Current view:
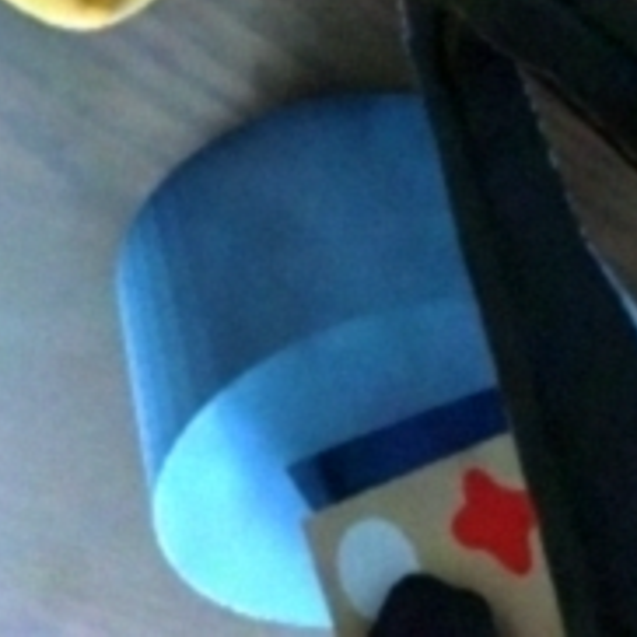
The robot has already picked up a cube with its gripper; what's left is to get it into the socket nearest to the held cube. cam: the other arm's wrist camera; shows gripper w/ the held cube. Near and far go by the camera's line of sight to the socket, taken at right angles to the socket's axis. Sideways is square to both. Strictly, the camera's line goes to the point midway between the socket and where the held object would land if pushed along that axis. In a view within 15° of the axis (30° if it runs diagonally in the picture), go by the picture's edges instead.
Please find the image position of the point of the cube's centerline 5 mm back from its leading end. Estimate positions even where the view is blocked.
(449, 556)
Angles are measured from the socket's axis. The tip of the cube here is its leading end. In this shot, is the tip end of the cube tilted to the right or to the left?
It's tilted to the left.
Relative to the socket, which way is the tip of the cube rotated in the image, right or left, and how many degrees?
Left, 3 degrees
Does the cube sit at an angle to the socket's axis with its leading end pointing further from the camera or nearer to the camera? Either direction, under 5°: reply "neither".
neither
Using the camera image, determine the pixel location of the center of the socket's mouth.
(422, 483)
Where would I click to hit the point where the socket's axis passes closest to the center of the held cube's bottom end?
(440, 525)
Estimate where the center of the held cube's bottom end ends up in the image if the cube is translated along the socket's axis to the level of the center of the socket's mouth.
(419, 485)
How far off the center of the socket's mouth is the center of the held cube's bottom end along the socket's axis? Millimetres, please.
7.7 mm
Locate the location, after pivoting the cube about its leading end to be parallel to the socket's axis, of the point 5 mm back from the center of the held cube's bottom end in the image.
(448, 556)
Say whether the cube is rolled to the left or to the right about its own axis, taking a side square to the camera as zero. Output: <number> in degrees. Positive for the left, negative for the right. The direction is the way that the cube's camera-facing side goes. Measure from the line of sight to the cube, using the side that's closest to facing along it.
3
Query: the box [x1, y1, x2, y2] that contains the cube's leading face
[296, 422, 566, 621]
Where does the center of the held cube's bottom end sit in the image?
(436, 527)
